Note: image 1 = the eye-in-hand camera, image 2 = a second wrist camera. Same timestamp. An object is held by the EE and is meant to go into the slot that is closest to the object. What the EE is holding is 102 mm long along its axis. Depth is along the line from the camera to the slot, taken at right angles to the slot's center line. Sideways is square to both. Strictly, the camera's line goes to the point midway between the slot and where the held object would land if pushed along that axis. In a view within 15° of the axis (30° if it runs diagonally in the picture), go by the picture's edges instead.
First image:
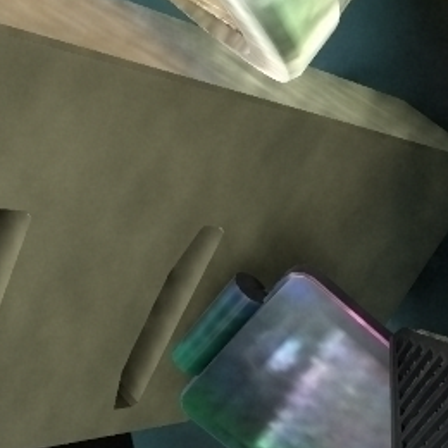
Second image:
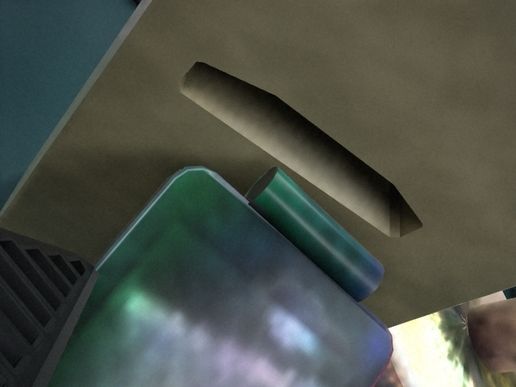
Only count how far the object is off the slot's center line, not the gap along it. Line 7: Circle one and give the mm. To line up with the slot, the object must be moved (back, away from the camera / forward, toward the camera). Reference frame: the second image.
Forward, toward the camera, 8 mm

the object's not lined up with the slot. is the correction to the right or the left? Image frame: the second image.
to the left

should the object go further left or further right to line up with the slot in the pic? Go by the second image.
further left

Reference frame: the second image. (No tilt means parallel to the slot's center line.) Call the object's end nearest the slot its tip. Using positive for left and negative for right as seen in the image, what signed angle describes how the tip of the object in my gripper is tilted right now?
-28.8°

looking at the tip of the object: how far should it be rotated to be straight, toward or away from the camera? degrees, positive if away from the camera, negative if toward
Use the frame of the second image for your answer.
+18.6°

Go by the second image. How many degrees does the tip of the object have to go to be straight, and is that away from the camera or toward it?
18.6°, away from the camera

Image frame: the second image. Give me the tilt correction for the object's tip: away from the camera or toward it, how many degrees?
Away from the camera, 18.6°
